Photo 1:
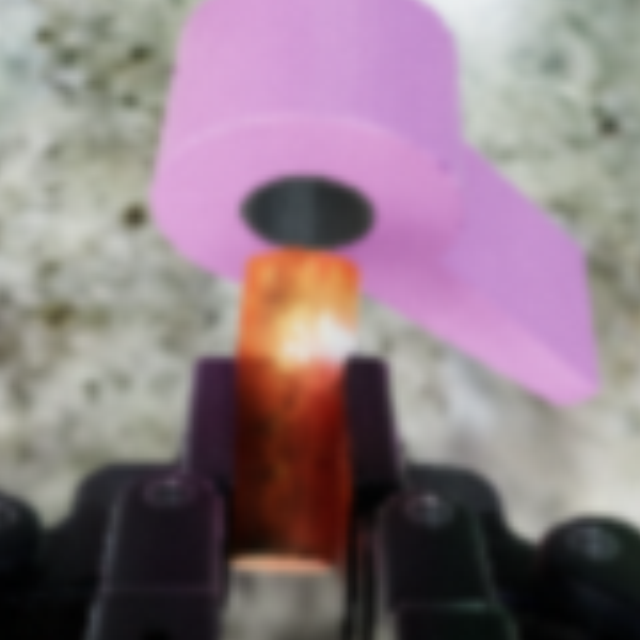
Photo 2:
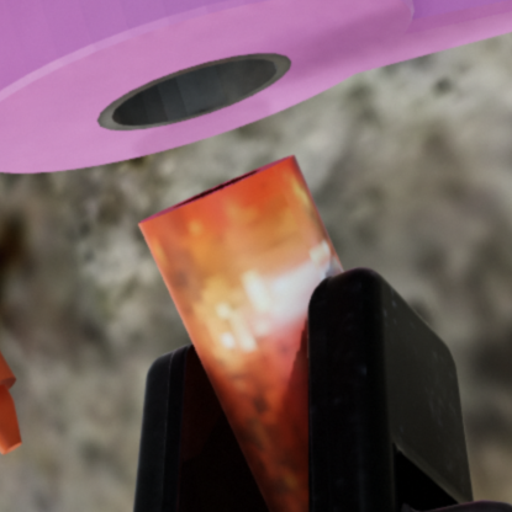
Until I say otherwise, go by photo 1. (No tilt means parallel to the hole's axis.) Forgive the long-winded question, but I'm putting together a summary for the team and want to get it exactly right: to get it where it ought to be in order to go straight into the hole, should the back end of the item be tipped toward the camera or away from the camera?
Toward
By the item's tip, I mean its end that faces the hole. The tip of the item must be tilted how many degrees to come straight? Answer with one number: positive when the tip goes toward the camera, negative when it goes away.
-11.7°
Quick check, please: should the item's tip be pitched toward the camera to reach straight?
No
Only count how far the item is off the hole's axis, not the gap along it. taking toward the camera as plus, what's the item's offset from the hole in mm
+1.9 mm
